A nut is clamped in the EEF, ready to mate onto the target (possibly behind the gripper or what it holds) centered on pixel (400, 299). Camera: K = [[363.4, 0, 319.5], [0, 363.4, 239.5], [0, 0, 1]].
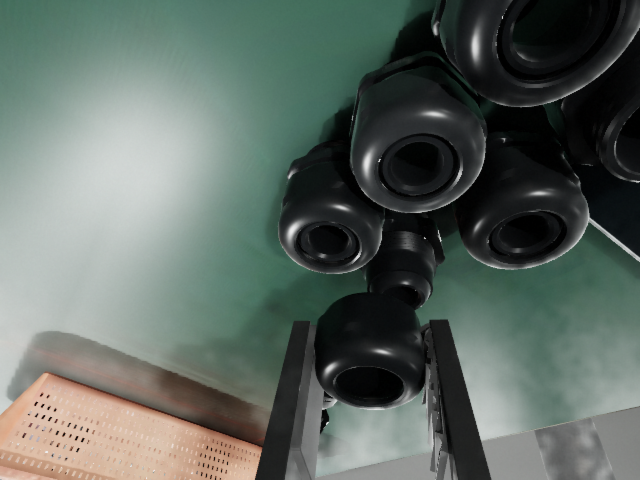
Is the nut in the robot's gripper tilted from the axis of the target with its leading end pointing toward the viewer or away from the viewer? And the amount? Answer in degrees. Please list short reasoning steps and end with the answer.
Leading end at (370, 325)
20 mm back along its center line: (369, 370)
If it were straight, that would be at (369, 374)
The difference has a component of 3.3 px toward the viewer
At about 1.31 px/mm, that's 3.3 / 1.31 = 2.5 mm
Its back end leans asin(2.5 / 20) = 7° that way, so its leading end points away from the viewer
=> away, 7 degrees
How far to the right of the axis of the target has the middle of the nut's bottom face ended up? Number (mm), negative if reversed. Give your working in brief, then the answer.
Leading end at (370, 325), target at (400, 299)
Gap along the axis ≈ 13.1 mm
Pushed straight on, it lands at (370, 298)
Its miss has a component of 29.8 px to the left
Scale that way ≈ 2.43 px/mm
Offset = 29.8 / 2.43 = 12.3 mm
=> -12.3
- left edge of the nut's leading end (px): (322, 325)
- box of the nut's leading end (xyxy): [322, 291, 419, 355]
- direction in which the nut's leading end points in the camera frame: [0.12, -0.60, 0.79]
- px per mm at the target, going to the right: 2.5
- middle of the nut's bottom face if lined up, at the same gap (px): (401, 326)
